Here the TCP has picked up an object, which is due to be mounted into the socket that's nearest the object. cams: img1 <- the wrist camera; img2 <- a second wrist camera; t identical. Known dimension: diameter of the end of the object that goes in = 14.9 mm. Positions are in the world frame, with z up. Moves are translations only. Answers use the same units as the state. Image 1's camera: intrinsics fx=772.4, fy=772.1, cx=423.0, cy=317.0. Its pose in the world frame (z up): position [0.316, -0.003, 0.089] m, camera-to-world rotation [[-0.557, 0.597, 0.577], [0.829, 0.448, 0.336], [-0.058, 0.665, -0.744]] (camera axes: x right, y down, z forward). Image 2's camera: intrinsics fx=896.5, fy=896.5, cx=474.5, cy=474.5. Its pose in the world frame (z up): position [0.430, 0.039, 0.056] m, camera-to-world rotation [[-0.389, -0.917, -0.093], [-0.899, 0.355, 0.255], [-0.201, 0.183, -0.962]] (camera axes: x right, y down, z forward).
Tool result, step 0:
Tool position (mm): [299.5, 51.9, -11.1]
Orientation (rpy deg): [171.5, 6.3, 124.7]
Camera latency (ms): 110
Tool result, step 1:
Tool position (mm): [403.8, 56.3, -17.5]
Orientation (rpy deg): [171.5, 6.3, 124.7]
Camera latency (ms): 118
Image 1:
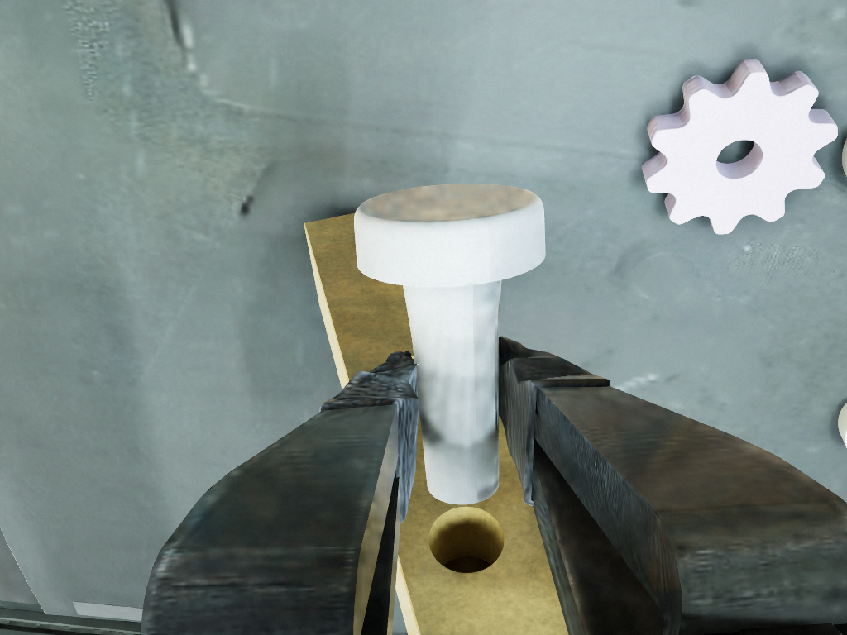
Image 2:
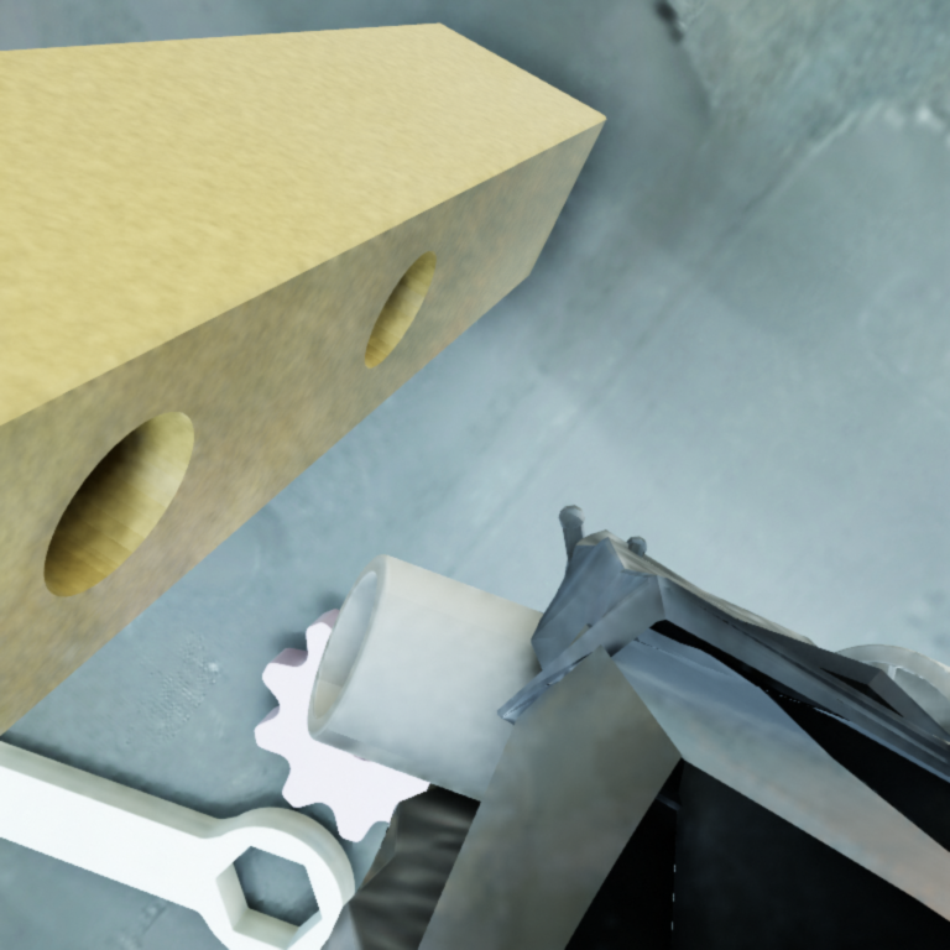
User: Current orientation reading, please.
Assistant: [171.5, 6.3, 124.7]
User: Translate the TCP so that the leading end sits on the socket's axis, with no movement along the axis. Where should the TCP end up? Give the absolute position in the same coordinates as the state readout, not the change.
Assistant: [403.7, 56.5, -17.9]
